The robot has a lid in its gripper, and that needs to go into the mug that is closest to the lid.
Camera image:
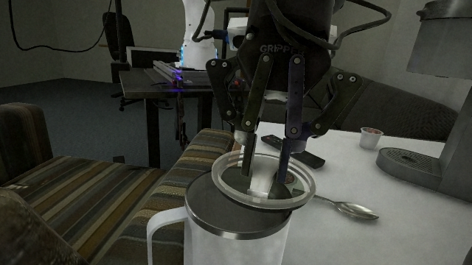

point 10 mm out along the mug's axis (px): [240, 182]
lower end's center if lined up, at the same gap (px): [239, 189]
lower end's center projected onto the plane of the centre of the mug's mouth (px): [261, 184]
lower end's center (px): [262, 181]
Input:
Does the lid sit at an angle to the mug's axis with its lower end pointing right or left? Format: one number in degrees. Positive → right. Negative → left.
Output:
-0.4
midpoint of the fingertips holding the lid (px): [262, 178]
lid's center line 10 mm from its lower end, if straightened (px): [263, 171]
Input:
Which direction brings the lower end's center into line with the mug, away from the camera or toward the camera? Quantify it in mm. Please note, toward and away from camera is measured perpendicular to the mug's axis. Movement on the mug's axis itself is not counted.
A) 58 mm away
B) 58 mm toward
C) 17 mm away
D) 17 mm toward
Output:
D
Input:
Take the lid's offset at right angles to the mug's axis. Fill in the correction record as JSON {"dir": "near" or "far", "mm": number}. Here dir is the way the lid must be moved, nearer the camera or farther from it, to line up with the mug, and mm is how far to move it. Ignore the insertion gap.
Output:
{"dir": "near", "mm": 17}
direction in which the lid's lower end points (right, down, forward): [-0.09, 0.93, 0.34]
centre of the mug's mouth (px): [239, 192]
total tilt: 0.9 deg
